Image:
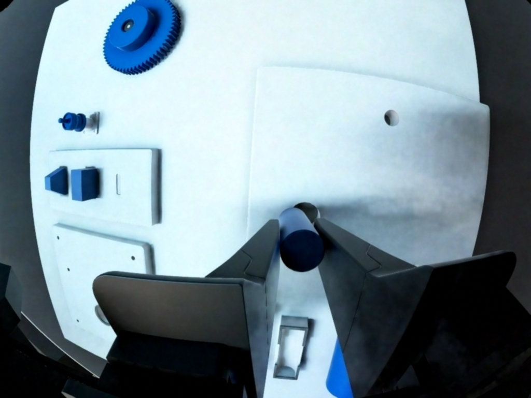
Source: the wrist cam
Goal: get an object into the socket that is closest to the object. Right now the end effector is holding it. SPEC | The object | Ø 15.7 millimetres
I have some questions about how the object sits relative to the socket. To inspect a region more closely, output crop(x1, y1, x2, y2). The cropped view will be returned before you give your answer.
crop(230, 180, 330, 280)
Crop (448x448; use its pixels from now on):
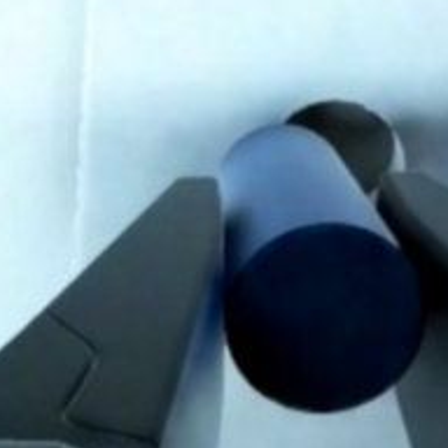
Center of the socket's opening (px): [334, 170]
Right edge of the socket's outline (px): [405, 171]
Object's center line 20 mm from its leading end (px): [295, 229]
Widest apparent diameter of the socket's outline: 141 px
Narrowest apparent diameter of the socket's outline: 135 px
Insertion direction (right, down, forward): [0.12, -0.16, 0.98]
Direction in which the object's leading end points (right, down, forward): [0.03, -0.12, 0.99]
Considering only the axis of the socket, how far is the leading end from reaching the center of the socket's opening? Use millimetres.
Unclear from nearly end-on: about 0 to 5 mm. A look from the side would help.
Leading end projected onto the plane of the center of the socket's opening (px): [280, 186]
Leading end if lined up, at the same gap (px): [335, 172]
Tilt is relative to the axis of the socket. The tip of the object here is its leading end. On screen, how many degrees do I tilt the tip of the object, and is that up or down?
2°, up
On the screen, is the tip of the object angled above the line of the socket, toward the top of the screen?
No
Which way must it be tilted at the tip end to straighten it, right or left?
right
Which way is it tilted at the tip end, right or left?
left
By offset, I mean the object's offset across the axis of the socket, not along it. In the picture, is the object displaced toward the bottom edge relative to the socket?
Yes
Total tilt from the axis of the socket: 5 degrees
